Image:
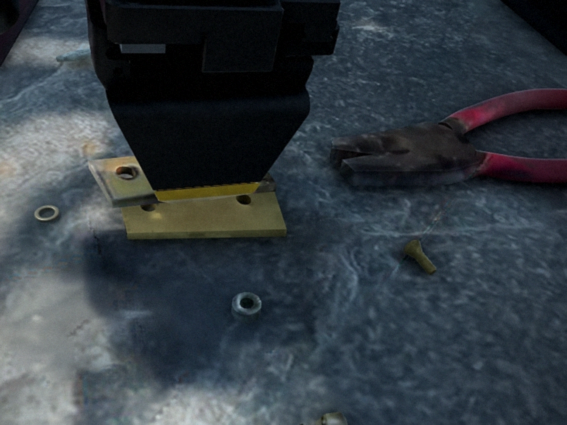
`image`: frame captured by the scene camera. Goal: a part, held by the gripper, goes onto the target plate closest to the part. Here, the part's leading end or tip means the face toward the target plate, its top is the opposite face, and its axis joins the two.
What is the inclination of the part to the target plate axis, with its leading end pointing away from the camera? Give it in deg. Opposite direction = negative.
0
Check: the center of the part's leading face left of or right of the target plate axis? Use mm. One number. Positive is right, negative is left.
-7.2
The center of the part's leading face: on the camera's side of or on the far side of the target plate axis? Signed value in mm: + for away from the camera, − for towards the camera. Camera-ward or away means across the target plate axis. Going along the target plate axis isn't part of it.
-0.2
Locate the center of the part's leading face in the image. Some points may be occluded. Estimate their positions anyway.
[182, 179]
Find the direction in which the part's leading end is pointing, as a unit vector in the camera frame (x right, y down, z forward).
[-0.11, 0.75, 0.65]
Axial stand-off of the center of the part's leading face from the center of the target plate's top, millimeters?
15.9 mm
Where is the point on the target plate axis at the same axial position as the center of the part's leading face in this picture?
[200, 179]
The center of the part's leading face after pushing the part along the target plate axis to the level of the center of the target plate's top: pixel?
[183, 209]
